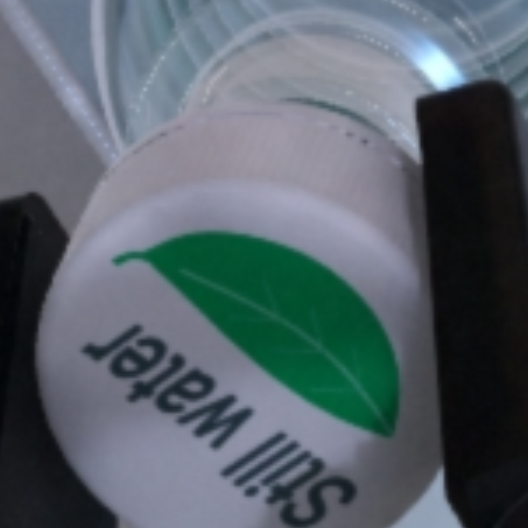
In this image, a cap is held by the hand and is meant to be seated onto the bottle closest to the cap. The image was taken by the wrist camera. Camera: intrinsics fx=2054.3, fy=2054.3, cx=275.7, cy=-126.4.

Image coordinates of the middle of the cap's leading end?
(273, 289)
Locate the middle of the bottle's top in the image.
(296, 227)
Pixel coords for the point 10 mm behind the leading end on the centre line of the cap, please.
(254, 349)
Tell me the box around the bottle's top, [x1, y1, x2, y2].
[142, 76, 453, 375]
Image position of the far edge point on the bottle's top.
(254, 367)
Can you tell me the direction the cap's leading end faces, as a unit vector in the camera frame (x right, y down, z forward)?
[0.14, -0.26, 0.96]
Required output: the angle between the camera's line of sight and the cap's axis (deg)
27.7
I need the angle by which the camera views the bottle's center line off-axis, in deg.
20.8
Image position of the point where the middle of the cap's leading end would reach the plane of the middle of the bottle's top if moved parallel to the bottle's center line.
(279, 269)
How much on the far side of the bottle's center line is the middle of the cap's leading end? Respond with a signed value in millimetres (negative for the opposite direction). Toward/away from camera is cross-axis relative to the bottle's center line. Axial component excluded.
3.9
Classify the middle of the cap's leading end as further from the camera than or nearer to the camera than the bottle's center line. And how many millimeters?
3.9 mm further
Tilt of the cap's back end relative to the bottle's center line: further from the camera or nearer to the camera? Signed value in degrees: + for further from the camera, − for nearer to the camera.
5.1
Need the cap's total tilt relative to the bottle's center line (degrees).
5.1
